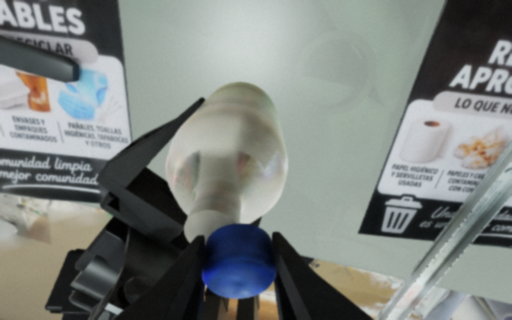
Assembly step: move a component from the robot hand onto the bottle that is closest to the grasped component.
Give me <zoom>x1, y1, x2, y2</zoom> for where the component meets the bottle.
<zoom>160, 110, 370, 320</zoom>
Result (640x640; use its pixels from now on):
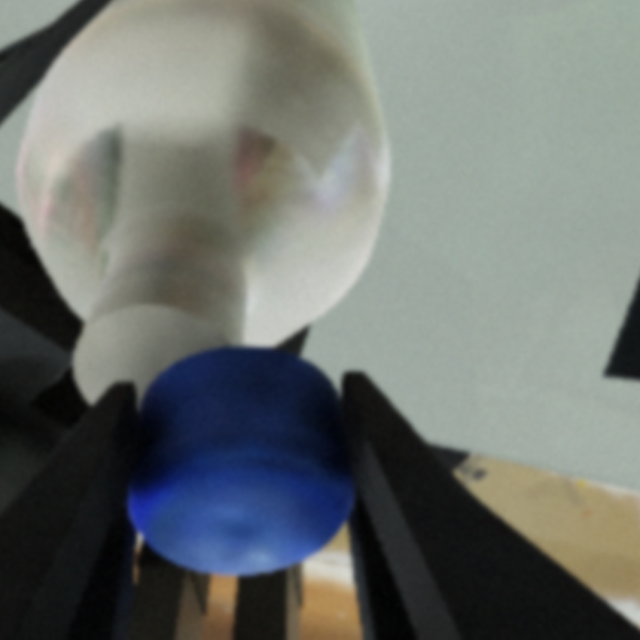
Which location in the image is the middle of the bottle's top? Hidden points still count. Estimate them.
[156, 373]
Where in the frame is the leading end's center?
[241, 417]
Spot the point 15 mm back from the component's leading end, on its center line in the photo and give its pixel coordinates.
[242, 517]
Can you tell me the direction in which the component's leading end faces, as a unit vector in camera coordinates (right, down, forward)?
[-0.07, -0.53, 0.85]
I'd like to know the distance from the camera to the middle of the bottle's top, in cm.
11.4 cm
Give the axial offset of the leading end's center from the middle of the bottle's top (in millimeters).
4.8 mm
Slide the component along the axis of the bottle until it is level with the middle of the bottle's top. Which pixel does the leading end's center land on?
[243, 392]
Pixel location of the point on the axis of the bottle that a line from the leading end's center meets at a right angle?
[150, 397]
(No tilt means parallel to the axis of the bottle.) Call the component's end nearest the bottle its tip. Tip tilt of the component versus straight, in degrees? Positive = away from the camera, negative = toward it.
-5°
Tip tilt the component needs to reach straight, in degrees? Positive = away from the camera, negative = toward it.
+5°
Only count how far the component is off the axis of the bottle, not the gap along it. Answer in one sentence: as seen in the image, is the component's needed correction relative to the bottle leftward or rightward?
Its needed correction is leftward.
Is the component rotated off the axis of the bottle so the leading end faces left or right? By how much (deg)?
Left, 6°
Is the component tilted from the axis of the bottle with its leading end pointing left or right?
Left
